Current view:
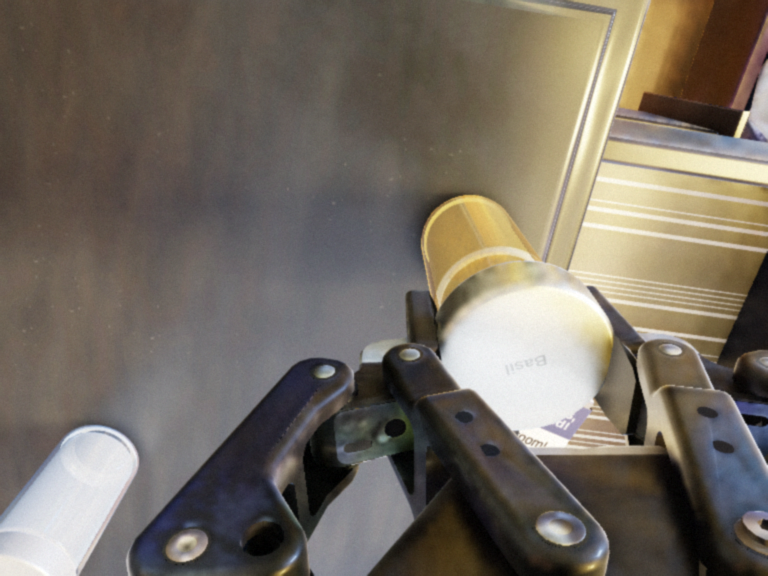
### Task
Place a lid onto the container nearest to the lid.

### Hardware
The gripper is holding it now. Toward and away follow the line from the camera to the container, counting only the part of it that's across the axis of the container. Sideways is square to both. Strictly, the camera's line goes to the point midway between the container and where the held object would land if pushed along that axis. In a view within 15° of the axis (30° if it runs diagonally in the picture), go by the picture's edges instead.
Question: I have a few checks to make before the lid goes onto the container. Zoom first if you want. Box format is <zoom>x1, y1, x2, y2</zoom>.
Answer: <zoom>348, 90, 768, 510</zoom>
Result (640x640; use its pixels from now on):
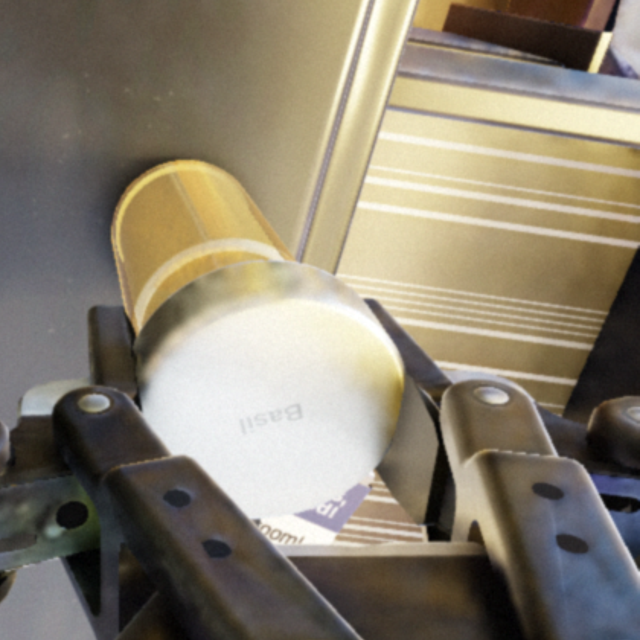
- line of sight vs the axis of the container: 28.2°
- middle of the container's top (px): (226, 330)
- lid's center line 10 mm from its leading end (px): (266, 406)
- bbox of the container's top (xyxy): [135, 245, 318, 409]
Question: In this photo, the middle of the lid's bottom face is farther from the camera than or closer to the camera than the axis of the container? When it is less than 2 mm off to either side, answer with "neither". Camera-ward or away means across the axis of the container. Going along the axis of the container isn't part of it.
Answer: closer
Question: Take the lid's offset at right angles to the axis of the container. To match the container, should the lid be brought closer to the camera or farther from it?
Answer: Farther
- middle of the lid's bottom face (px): (253, 373)
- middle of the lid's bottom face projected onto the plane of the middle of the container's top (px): (209, 276)
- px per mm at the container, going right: 4.4
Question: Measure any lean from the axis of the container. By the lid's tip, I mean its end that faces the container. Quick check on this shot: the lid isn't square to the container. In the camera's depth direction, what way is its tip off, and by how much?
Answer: Toward the camera, 4.2°
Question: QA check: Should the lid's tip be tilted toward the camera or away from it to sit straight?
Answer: The tip should be tilted 4.2° away from the camera.
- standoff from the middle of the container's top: 45 mm
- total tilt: 4.5°
